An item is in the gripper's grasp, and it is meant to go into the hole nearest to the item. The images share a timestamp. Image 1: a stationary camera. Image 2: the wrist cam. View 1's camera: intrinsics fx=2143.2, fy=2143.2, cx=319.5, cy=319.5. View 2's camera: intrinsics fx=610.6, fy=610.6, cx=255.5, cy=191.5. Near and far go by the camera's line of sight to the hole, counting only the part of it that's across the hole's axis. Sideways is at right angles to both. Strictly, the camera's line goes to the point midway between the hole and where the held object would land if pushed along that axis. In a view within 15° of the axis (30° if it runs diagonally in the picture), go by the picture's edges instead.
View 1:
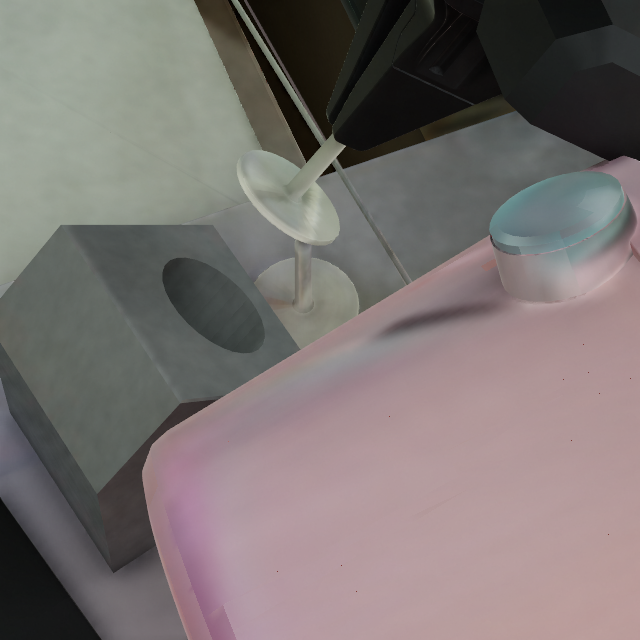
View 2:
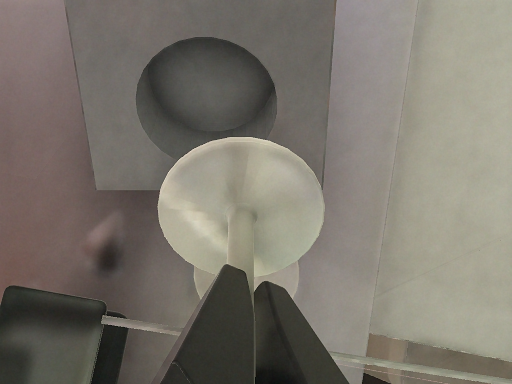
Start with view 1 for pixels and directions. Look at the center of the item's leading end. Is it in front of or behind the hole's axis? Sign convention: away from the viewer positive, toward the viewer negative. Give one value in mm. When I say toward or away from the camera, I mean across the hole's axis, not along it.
11.5
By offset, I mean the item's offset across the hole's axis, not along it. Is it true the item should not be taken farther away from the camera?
Yes
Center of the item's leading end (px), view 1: [286, 200]
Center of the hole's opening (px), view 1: [214, 304]
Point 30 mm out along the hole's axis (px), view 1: [277, 234]
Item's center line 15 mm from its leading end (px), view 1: [318, 163]
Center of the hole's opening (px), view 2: [206, 106]
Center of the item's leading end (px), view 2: [241, 209]
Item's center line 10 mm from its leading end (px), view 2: [240, 237]
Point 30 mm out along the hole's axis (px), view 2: [197, 166]
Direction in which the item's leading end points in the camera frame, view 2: [-0.01, -0.54, 0.84]
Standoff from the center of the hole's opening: 33.9 mm
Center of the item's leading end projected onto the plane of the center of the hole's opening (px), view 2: [243, 135]
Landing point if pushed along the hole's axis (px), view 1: [215, 279]
